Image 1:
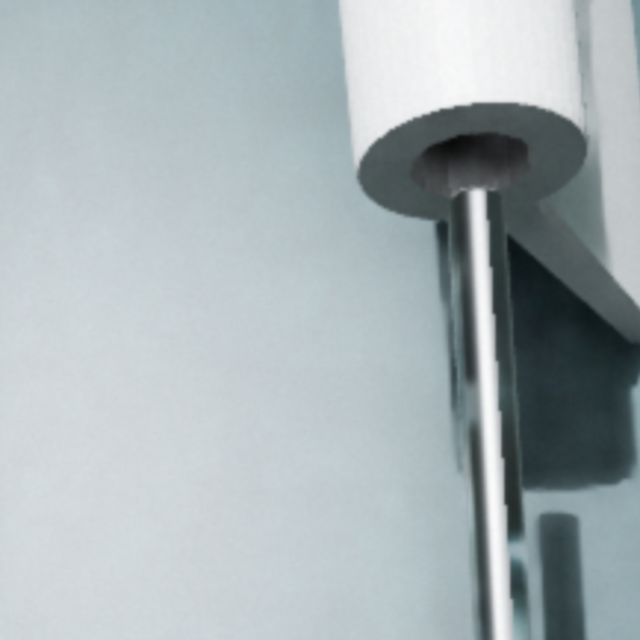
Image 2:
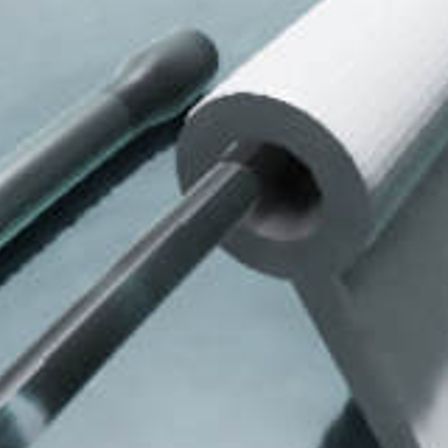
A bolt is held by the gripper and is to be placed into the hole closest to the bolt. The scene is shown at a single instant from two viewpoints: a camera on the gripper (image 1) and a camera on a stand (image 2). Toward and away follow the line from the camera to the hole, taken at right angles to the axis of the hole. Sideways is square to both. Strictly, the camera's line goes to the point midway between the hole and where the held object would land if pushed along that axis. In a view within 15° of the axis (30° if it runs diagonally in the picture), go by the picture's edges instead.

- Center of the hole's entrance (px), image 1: (472, 166)
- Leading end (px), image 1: (475, 196)
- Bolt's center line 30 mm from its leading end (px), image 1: (499, 589)
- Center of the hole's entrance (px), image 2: (269, 191)
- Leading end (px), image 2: (240, 182)
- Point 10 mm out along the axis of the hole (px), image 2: (206, 260)
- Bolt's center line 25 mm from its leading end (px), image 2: (33, 391)
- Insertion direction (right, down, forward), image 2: [0.38, -0.65, 0.66]
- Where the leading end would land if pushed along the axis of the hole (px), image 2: (264, 157)
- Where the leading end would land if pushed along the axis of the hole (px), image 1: (470, 144)

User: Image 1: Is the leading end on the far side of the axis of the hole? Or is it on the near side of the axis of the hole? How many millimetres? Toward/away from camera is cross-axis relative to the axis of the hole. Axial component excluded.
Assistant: Near side, 3.2 mm

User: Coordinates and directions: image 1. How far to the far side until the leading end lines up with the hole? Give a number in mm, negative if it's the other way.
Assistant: 3.2

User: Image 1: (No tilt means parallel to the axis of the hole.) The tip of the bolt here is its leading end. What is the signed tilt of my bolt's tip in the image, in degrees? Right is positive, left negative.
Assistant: 1.8°

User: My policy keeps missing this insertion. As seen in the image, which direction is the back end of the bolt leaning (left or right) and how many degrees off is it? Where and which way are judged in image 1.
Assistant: Left, 1.8 degrees
